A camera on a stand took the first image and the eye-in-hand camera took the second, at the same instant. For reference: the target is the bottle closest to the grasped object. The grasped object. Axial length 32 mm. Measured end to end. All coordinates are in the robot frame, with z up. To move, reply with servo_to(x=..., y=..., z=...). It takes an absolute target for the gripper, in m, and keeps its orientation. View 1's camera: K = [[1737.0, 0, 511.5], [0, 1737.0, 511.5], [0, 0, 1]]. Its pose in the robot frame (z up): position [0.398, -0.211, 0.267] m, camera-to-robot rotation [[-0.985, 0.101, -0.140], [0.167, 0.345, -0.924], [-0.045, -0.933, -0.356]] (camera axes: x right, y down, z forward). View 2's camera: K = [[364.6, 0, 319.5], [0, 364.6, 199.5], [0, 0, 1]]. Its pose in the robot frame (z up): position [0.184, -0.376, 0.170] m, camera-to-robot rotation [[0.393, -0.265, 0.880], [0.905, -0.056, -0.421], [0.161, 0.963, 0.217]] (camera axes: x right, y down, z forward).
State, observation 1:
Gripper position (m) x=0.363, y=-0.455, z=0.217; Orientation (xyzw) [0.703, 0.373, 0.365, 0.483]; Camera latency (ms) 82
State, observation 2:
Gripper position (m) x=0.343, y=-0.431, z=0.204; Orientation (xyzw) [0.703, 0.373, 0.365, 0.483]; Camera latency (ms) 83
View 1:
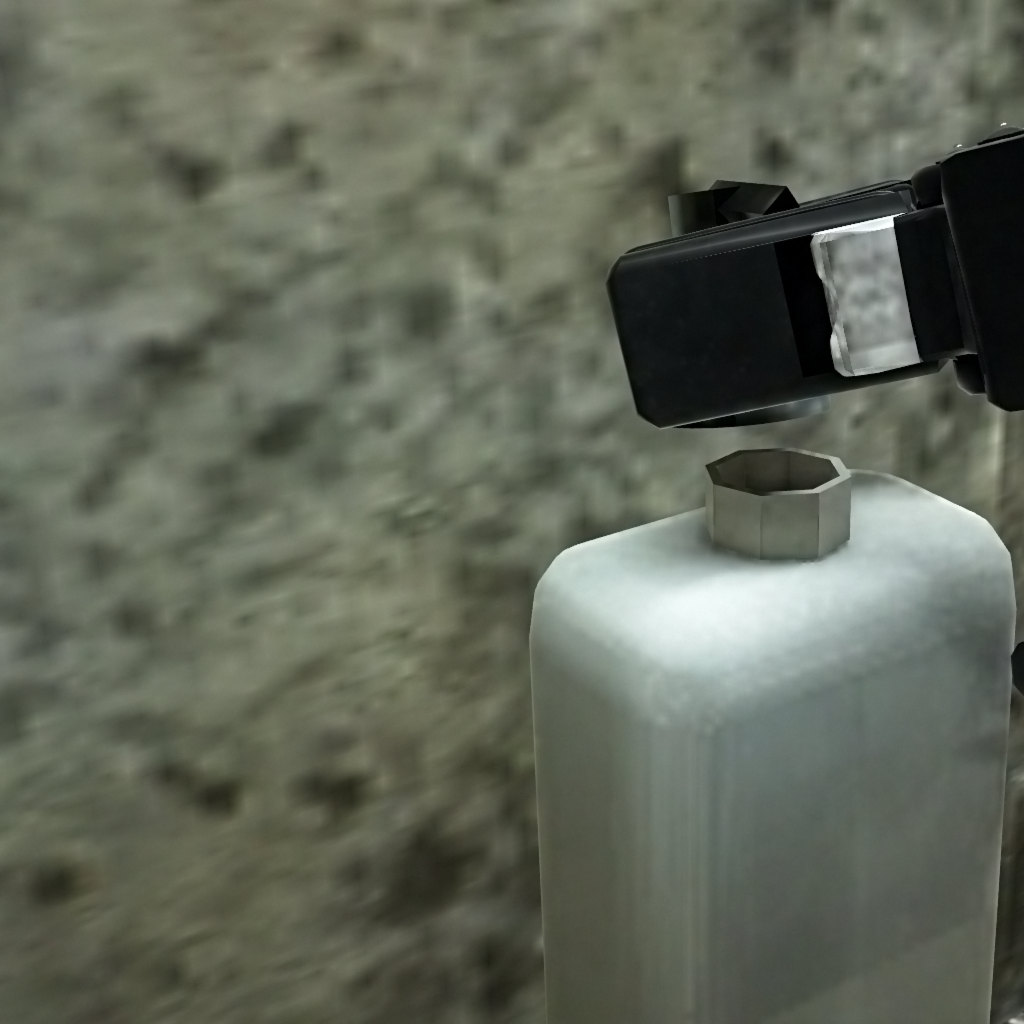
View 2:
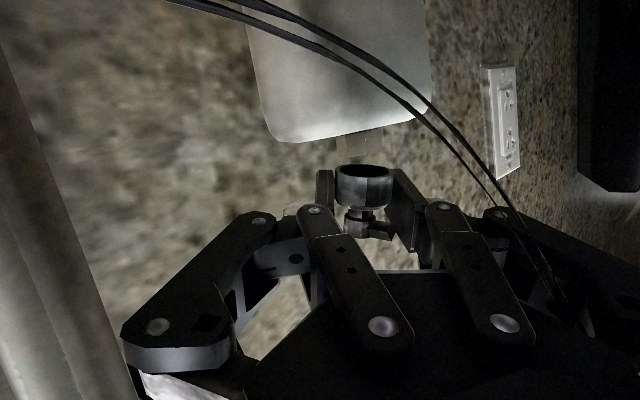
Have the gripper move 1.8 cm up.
servo_to(x=0.343, y=-0.431, z=0.222)

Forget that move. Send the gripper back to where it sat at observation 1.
servo_to(x=0.363, y=-0.455, z=0.217)
